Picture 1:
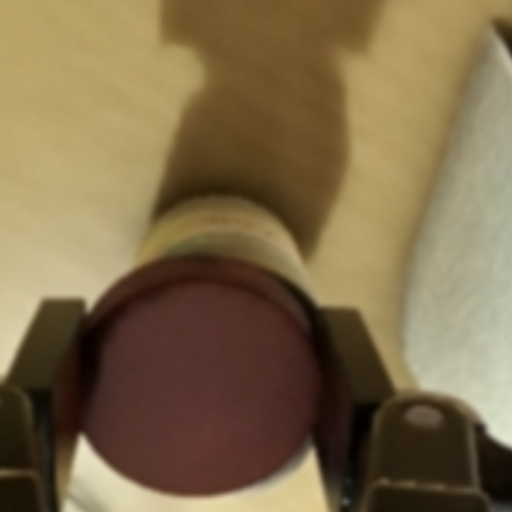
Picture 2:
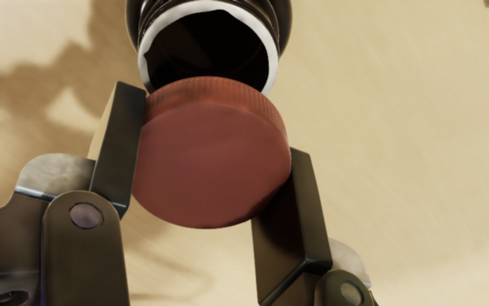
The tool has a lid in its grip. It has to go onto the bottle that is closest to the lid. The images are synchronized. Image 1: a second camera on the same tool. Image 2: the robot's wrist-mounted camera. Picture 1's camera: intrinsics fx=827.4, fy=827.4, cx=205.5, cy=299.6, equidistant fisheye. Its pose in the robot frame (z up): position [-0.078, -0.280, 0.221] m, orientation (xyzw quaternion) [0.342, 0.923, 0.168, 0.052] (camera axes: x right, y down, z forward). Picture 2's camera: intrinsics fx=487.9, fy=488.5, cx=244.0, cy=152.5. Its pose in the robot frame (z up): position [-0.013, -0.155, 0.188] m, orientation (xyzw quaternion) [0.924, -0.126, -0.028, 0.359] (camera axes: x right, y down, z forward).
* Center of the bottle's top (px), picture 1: [231, 420]
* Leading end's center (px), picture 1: [196, 366]
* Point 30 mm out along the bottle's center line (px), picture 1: [239, 511]
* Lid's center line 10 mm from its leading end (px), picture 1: [196, 396]
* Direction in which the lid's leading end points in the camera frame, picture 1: [-0.02, -0.41, 0.91]
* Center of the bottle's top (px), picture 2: [208, 68]
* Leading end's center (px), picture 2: [207, 145]
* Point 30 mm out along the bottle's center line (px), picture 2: [206, 148]
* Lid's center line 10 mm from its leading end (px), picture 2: [208, 170]
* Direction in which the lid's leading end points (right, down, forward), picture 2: [-0.07, -0.63, 0.78]
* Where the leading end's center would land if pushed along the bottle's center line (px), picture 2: [208, 122]
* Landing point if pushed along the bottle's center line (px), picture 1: [195, 343]

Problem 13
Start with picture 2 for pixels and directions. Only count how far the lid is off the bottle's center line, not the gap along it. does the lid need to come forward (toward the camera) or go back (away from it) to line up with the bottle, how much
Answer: forward, 17 mm

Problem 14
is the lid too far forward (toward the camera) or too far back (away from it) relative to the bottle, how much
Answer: too far back, 17 mm

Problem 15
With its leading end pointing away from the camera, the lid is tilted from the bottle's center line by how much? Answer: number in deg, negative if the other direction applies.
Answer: 3.4

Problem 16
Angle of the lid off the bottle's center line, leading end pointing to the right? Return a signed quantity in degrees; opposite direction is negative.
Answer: -1.5

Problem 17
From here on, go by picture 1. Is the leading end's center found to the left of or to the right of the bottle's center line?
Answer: Left

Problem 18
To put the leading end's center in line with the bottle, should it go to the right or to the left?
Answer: Right
